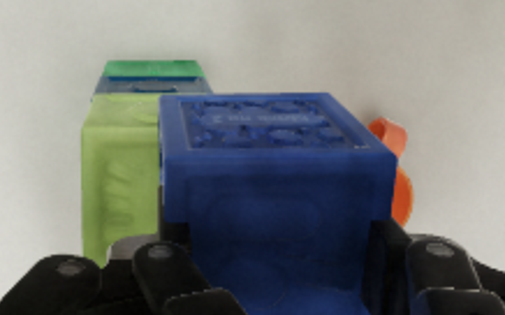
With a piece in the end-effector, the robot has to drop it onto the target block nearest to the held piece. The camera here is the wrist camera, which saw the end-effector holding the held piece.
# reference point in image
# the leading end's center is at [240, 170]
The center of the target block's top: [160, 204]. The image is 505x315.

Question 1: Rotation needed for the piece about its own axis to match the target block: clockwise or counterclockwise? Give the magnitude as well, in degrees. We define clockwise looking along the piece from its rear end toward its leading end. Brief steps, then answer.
Across its leading end, its midline runs from [158, 171] to [323, 169]
Matched to the target block, that would run from [158, 169] to [323, 170]
So it's rolled about 1° counterclockwise
Final answer: 1° clockwise
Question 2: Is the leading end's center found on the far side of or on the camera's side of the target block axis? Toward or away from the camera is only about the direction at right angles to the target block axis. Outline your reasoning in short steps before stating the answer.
Leading end at [240, 170], target block at [160, 204]
Gap along the axis ≈ 3.4 mm
Pushed straight on, it lands at [239, 166]
Its miss has a component of 17.9 px towards the camera
Scale that way ≈ 2.77 px/mm
Offset = 17.9 / 2.77 = 6.5 mm
Final answer: camera's side
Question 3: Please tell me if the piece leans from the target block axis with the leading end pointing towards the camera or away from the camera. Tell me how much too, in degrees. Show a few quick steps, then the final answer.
Leading end at [240, 170]
50 mm back along its center line: [272, 251]
If it were straight, that would be at [273, 238]
The difference has a component of 12.7 px away from the camera
At about 3.65 px/mm, that's 12.7 / 3.65 = 3.5 mm
Its rear end leans asin(3.5 / 50) = 4° that way, so its leading end points towards the camera
Final answer: 4° towards
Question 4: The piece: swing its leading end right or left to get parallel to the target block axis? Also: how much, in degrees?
1° left
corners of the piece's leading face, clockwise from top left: [158, 93], [331, 90], [317, 240], [158, 242]
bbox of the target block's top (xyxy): [78, 128, 244, 274]
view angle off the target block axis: 23°
